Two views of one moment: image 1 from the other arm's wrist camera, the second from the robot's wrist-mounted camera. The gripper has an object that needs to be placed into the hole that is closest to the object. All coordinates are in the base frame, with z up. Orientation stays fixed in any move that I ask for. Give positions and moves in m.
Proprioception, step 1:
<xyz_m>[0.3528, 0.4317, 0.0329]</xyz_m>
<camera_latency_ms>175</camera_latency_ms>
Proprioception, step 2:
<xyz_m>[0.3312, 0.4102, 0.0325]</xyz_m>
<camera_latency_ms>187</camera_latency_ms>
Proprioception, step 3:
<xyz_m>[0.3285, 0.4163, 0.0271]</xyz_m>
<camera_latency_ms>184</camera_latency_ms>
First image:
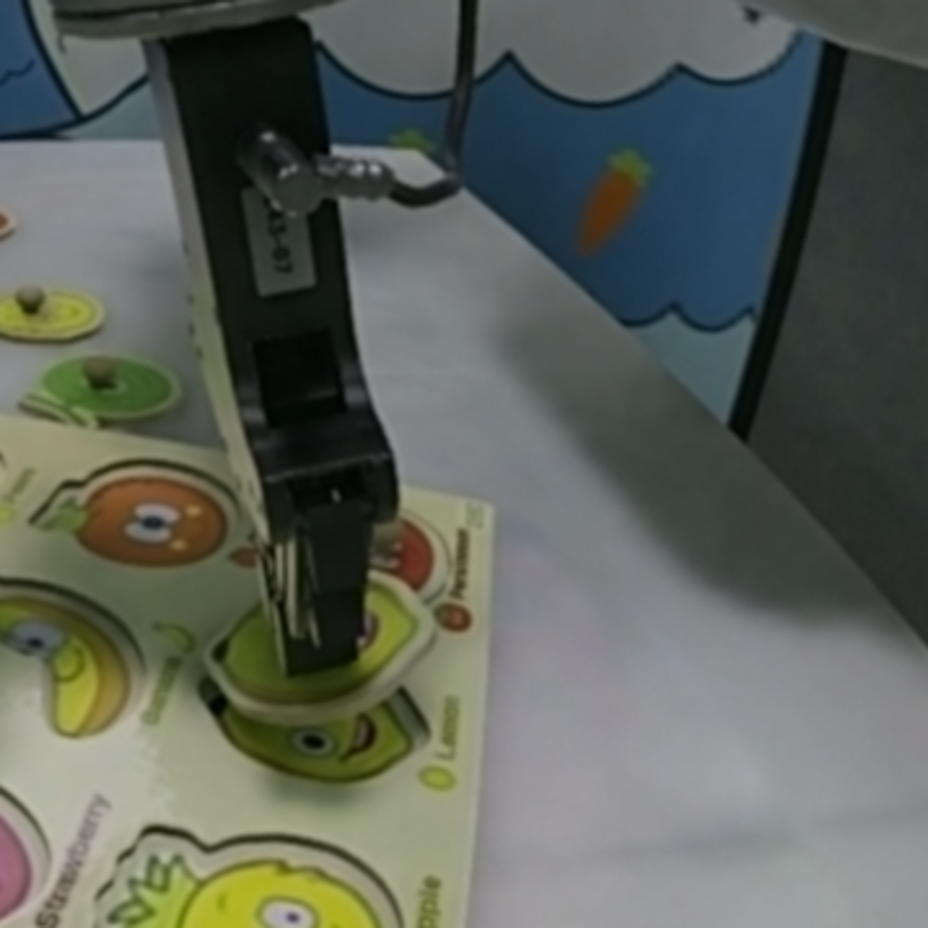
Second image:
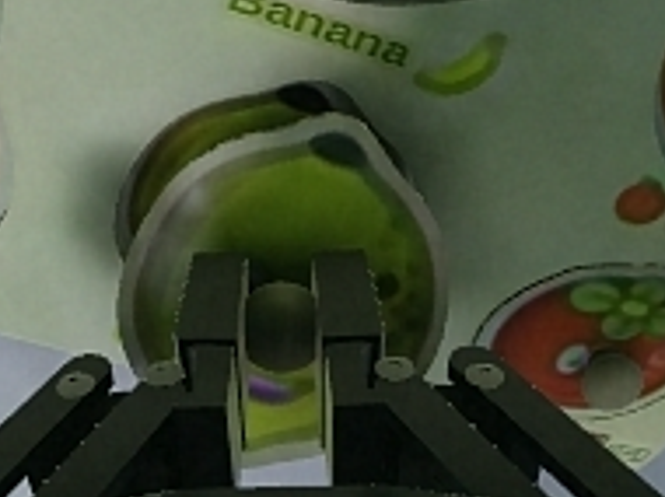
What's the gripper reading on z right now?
0.0271
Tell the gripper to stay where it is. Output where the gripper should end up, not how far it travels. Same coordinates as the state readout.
[0.3285, 0.4163, 0.0271]
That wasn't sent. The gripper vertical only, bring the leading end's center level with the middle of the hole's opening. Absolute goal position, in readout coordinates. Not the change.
[0.3285, 0.4163, 0.0108]
